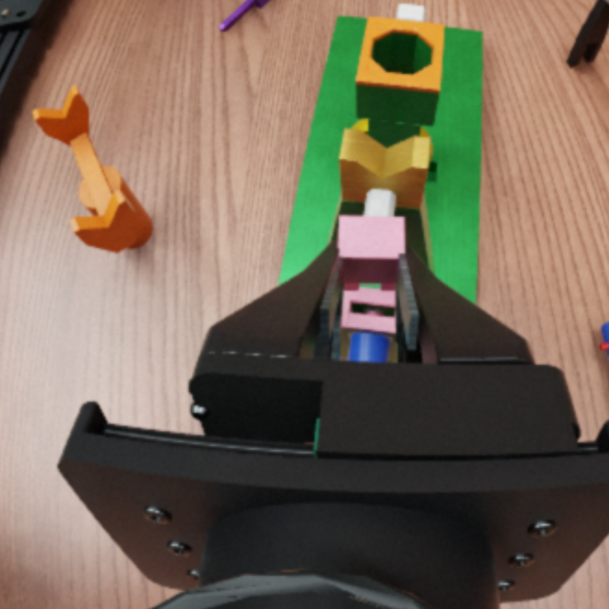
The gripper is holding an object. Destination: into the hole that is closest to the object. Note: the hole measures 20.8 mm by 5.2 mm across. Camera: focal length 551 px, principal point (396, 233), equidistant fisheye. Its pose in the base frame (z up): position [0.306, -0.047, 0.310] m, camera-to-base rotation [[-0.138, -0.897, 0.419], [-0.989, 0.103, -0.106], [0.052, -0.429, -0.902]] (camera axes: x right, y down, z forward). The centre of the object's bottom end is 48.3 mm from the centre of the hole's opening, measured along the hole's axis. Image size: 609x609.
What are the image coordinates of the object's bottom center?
(369, 287)
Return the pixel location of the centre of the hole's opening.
(372, 309)
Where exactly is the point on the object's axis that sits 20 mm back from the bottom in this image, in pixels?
(370, 267)
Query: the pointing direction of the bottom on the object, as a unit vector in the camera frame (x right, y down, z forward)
[-0.06, 0.43, 0.90]
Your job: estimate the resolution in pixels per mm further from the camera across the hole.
2.1
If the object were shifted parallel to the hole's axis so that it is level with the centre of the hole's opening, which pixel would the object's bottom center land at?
(368, 323)
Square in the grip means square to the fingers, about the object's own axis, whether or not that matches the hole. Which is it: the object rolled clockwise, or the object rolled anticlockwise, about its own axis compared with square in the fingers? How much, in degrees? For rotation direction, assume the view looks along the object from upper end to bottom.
1.4° anticlockwise
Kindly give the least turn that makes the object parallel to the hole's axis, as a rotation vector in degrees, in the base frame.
[0, 0, 0]
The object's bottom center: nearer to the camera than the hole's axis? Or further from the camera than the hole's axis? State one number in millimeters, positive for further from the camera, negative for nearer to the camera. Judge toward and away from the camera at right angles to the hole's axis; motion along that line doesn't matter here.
-6.8
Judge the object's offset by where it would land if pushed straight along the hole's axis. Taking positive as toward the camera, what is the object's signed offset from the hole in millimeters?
+6.8 mm
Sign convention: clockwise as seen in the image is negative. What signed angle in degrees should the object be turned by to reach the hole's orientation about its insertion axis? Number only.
-6.4
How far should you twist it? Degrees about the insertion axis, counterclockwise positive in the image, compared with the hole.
-6.4
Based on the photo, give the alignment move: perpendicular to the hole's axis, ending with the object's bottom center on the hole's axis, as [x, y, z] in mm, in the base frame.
[6.5, -2.7, 0.0]
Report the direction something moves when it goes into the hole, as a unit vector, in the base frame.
[0.00, 0.00, -1.00]
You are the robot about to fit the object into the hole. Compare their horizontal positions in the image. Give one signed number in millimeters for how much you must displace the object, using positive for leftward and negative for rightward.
-1.7 mm
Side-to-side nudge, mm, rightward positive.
1.7 mm
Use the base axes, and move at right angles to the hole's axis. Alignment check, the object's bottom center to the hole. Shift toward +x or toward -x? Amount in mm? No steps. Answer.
6.5 mm +x
